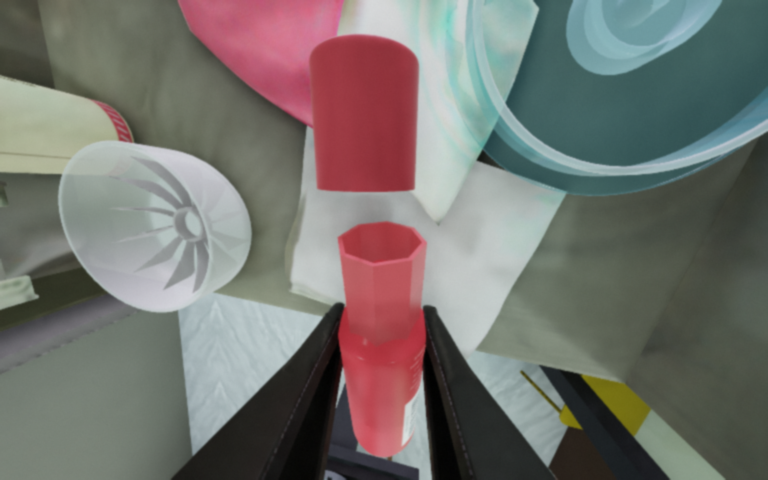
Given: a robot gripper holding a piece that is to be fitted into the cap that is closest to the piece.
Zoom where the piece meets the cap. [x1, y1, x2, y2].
[260, 90, 650, 480]
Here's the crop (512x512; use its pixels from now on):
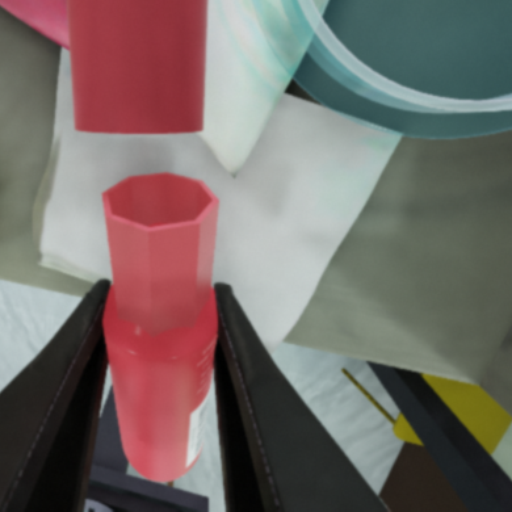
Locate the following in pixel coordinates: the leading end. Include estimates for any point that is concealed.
(159, 196)
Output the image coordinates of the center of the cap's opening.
(140, 129)
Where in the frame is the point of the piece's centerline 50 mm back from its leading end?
(161, 331)
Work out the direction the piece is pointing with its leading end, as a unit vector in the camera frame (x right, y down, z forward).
[-0.01, -0.87, -0.49]
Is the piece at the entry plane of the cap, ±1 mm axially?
no
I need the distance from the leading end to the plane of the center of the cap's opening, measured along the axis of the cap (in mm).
15.0 mm
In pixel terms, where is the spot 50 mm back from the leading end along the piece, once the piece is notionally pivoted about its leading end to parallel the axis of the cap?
(158, 363)
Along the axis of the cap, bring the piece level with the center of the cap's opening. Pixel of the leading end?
(159, 132)
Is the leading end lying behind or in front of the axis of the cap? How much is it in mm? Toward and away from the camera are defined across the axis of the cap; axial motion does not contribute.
Hard to tell from this view: somewhere between 21.0 mm in front and 2.0 mm behind. A closer look or another angle would help.
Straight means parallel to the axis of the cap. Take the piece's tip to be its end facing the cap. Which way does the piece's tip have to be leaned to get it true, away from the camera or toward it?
Away
